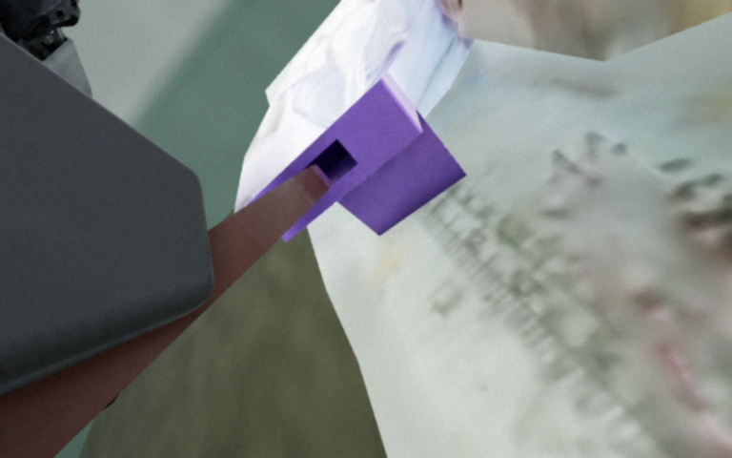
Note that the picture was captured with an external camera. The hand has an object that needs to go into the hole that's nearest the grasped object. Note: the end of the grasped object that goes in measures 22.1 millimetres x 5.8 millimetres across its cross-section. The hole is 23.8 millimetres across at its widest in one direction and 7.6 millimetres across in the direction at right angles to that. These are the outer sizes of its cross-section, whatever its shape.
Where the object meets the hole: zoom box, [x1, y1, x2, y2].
[30, 10, 440, 420]
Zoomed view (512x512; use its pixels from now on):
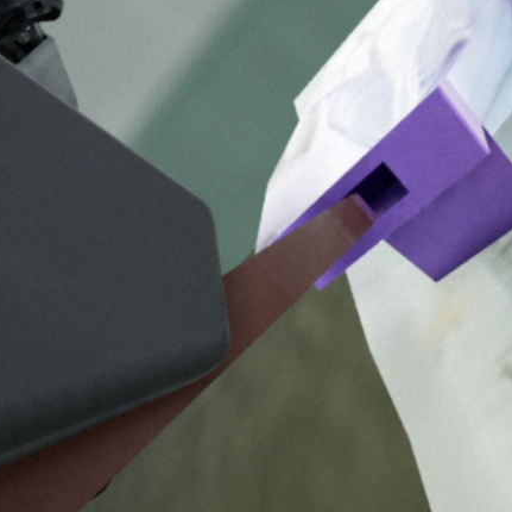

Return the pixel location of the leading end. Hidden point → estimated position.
[349, 221]

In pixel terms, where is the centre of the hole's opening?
[353, 214]

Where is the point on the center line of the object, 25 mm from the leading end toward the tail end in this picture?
[280, 278]

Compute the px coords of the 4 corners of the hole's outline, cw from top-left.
[300, 235], [382, 161], [409, 192], [326, 261]

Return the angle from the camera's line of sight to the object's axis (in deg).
30

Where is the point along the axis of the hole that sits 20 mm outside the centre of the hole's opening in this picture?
[322, 257]

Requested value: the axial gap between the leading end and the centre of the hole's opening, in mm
4

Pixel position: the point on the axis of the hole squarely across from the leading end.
[348, 220]

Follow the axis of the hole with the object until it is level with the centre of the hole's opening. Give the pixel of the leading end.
[353, 215]

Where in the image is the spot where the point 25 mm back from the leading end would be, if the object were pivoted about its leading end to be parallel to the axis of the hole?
[304, 285]

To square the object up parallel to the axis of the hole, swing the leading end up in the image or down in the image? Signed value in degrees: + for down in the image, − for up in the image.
-2

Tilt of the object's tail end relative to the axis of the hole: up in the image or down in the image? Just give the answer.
up

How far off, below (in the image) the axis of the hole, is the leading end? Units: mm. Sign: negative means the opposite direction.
0

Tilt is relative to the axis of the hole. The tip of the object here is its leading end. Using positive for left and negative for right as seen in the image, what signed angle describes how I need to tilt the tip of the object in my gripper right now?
8°

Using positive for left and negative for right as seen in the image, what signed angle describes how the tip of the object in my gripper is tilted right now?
-8°

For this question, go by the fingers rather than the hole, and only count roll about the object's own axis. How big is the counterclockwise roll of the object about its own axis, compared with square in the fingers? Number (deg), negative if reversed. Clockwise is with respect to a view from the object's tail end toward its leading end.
1

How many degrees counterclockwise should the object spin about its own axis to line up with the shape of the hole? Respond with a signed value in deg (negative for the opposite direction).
0

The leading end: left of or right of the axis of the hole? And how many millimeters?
0 mm

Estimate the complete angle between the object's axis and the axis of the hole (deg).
8
